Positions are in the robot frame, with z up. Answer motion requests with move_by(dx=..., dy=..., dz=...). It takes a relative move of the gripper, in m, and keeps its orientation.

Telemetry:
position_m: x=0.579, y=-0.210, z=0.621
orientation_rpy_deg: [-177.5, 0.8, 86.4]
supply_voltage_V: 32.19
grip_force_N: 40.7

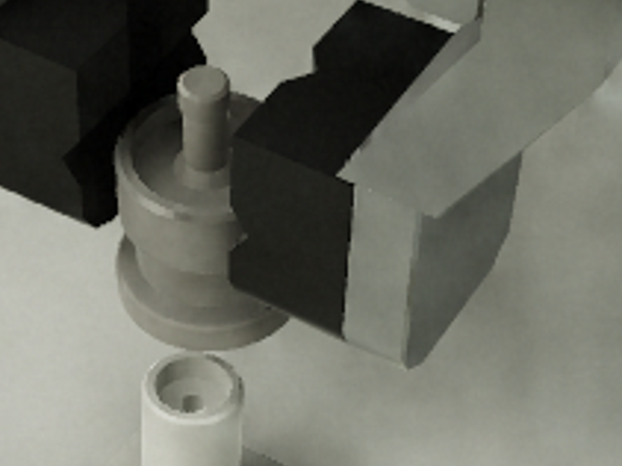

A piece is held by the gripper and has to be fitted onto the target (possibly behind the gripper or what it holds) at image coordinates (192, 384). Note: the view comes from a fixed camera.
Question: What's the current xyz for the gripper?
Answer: x=0.579, y=-0.210, z=0.621
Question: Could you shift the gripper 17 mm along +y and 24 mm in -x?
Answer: move_by(dx=-0.024, dy=0.017, dz=0.000)
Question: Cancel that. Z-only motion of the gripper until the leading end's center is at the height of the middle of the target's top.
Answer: move_by(dx=0.000, dy=0.000, dz=-0.010)
